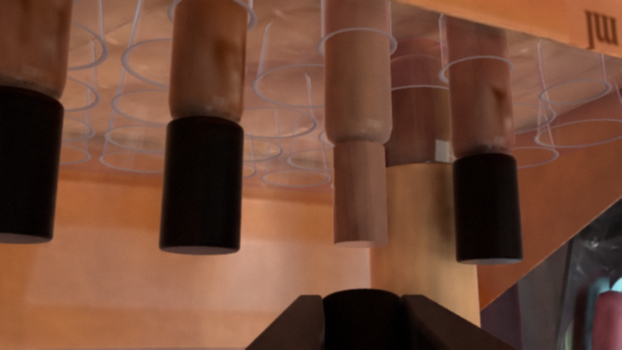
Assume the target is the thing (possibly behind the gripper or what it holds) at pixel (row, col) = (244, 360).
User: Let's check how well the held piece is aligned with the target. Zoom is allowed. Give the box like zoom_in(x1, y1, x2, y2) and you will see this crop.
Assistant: zoom_in(250, 140, 460, 350)
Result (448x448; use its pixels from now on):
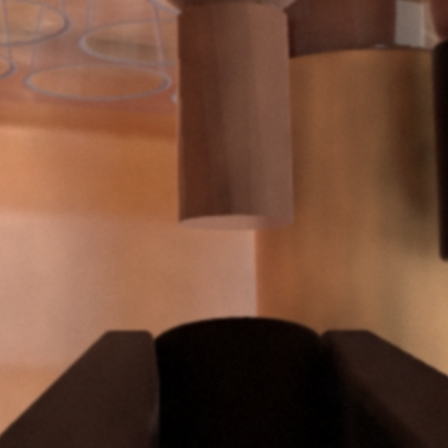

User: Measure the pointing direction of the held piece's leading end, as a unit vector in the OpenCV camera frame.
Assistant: [-0.01, -0.88, 0.47]

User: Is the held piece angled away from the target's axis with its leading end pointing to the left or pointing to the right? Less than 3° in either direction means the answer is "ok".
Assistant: ok

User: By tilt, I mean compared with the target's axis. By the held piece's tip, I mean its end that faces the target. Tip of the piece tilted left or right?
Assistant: Left

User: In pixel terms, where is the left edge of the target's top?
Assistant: [176, 223]

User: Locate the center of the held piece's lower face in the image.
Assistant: [236, 339]

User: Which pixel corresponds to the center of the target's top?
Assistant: [235, 223]

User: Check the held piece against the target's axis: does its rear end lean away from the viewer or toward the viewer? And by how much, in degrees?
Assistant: Toward, 13.7°

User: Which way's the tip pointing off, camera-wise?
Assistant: Away from the camera.

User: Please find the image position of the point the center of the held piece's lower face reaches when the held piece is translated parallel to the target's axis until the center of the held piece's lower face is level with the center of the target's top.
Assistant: [233, 209]

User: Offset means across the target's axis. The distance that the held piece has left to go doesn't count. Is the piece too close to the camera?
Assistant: Yes.

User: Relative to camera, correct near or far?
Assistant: Far

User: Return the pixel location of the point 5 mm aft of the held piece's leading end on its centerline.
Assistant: [239, 398]

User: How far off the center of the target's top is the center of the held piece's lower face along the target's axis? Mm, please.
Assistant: 11.3 mm

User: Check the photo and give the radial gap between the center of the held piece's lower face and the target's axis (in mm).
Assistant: 9.5 mm

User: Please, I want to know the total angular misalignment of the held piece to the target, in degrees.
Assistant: 13.8°
